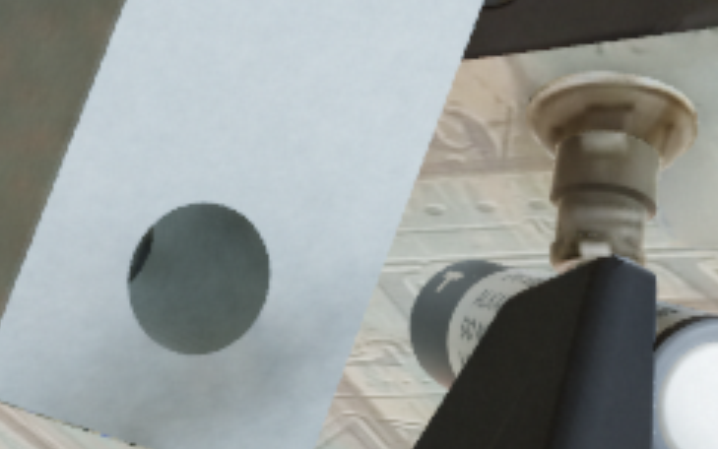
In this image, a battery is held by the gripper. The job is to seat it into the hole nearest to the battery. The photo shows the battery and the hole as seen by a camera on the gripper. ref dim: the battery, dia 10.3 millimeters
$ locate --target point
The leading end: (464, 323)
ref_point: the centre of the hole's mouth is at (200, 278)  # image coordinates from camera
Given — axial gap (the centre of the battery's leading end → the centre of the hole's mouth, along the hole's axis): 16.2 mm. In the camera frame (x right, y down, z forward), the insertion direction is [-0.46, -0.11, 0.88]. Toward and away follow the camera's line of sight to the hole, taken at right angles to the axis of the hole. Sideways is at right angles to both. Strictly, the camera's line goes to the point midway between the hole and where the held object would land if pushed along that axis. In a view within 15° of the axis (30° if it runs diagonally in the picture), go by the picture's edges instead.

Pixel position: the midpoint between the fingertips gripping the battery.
(664, 315)
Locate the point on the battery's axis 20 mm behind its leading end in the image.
(559, 354)
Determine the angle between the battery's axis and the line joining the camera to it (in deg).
20°
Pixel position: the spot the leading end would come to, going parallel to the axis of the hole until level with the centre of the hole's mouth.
(366, 289)
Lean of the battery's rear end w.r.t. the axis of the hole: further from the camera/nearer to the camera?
Nearer
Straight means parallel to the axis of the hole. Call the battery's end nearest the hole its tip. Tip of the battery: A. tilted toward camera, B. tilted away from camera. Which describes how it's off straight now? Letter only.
B
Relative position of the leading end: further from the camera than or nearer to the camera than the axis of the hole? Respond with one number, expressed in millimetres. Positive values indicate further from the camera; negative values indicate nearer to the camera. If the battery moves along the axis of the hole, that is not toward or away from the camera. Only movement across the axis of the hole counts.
14.9
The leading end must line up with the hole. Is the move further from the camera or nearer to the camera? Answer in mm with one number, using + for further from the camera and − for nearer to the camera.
-14.9
